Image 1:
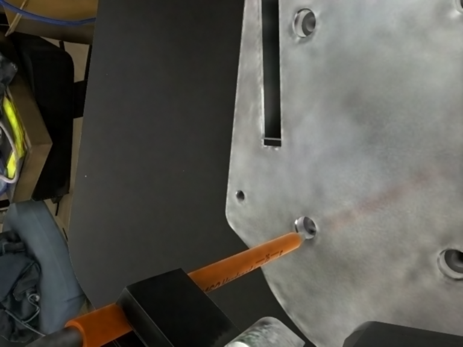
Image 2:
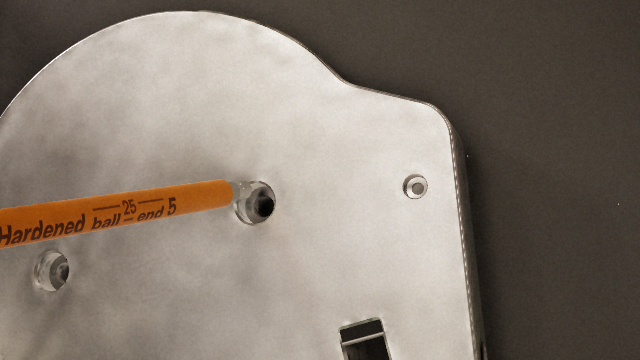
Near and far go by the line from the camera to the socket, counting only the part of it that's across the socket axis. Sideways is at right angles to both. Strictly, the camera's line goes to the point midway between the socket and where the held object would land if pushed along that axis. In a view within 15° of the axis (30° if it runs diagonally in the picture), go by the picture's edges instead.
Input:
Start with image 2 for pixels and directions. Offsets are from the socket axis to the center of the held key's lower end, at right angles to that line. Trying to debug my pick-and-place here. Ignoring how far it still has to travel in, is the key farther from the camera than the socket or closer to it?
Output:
Farther

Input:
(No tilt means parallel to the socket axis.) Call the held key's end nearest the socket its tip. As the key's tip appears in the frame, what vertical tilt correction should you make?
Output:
Tip tilted down

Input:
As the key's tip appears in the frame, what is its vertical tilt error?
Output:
Tip tilted up

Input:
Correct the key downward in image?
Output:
Yes

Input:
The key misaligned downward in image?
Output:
No

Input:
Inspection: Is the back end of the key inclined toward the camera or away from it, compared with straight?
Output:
The back end is inclined 6.3° away from the camera.
